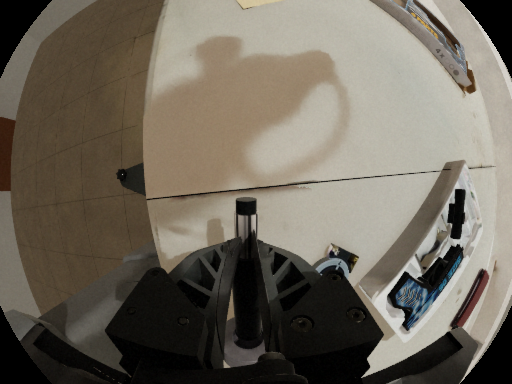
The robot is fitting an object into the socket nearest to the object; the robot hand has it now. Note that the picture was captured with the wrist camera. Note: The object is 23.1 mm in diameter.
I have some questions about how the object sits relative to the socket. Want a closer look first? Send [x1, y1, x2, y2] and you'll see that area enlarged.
[170, 230, 310, 370]
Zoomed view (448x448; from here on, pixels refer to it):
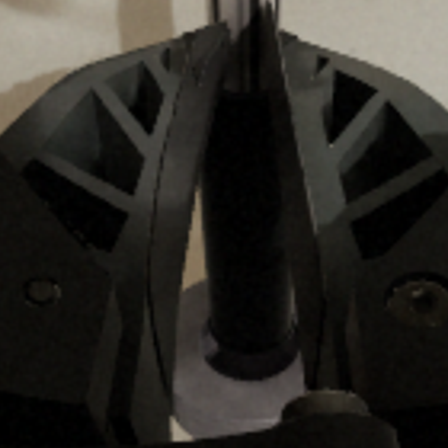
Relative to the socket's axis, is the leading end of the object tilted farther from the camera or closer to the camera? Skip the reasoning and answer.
closer
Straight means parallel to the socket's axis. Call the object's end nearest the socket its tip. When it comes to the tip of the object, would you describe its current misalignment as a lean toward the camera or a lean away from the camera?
Toward
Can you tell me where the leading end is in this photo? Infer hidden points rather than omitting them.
(251, 323)
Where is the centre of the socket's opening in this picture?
(249, 340)
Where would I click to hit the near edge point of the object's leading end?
(253, 356)
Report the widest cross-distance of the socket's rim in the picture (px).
102 px
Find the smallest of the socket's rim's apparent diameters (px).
79 px
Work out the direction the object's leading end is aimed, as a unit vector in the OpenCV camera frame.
[0.00, 0.98, 0.18]
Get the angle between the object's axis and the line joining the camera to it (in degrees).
38°
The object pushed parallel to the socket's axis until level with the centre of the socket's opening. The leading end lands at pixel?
(252, 337)
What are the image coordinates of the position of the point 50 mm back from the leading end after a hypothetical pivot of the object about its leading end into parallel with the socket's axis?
(245, 204)
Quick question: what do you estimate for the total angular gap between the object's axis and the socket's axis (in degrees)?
5°
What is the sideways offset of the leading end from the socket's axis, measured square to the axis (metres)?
0.0010 m
